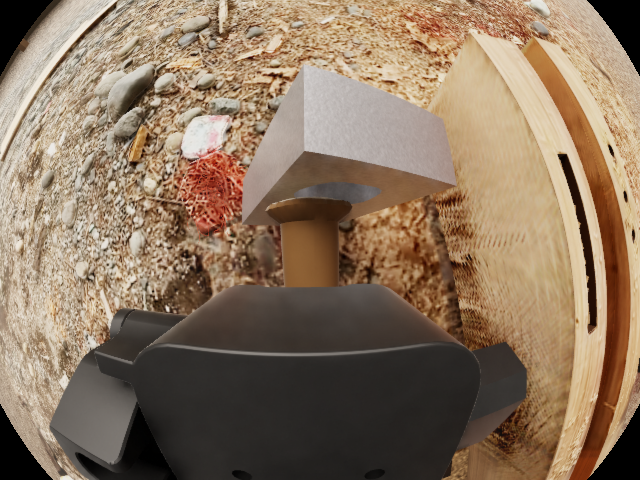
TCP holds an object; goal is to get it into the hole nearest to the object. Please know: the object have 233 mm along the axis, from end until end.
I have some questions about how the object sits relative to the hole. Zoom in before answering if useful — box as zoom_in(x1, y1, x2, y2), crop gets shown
zoom_in(150, 30, 410, 290)
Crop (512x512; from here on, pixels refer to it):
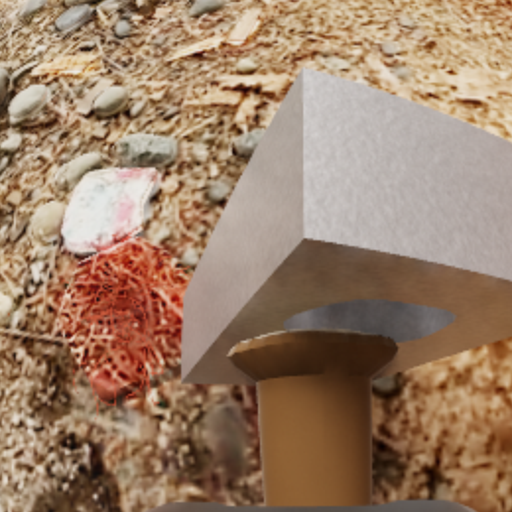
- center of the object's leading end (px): (312, 335)
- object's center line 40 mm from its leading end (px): (316, 462)
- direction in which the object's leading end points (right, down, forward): [-0.04, -1.00, 0.04]
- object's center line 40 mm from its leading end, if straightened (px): (316, 462)
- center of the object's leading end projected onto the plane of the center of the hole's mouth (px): (312, 327)
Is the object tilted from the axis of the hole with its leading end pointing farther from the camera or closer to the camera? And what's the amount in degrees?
closer, 3°
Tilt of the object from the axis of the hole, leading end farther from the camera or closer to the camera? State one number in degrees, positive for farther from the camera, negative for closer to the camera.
-3
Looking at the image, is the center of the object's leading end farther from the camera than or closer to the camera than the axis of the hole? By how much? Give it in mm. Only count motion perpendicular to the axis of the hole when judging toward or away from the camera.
Can't tell exactly from this view: probably between 7.0 mm closer and 3.0 mm farther. I'd look again from closer, or from another side.
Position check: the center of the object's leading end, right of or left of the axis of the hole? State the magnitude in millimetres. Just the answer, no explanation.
left, 18.3 mm
